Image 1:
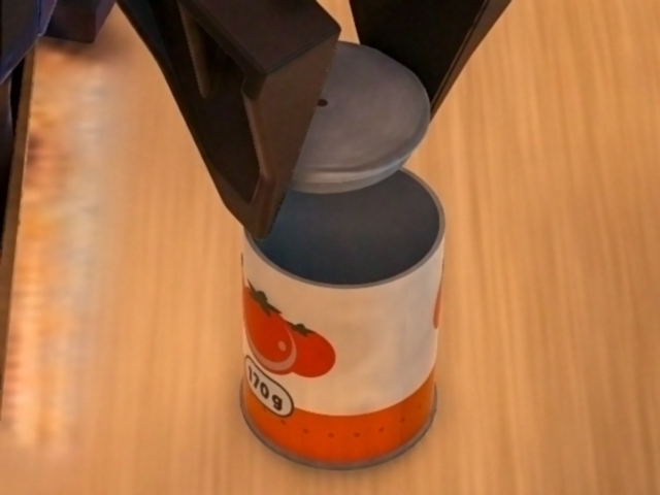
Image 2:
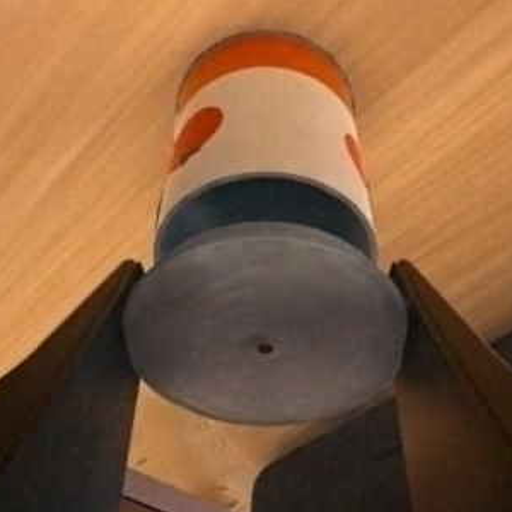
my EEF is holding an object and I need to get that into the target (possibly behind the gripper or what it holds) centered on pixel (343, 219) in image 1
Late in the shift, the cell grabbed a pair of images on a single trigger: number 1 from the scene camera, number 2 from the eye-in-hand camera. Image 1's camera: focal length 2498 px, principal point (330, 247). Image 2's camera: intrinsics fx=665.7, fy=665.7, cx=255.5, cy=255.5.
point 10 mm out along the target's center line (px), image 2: (265, 299)
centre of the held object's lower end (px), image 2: (265, 314)
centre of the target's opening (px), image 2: (265, 263)
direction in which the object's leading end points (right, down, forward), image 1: [-0.01, 0.73, 0.68]
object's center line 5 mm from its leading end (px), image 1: (321, 112)
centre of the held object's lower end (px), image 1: (321, 130)
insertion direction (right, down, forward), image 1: [-0.02, 0.74, 0.68]
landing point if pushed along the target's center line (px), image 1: (320, 202)
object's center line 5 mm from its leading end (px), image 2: (265, 337)
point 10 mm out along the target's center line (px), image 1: (344, 184)
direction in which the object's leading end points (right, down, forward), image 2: [0.02, -0.68, 0.73]
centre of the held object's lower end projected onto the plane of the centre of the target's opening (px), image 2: (265, 234)
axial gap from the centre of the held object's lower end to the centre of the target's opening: 20.5 mm
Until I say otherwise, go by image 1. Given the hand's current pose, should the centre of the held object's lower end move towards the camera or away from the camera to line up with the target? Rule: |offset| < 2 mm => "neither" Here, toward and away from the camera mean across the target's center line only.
towards
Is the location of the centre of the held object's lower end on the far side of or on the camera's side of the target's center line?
far side
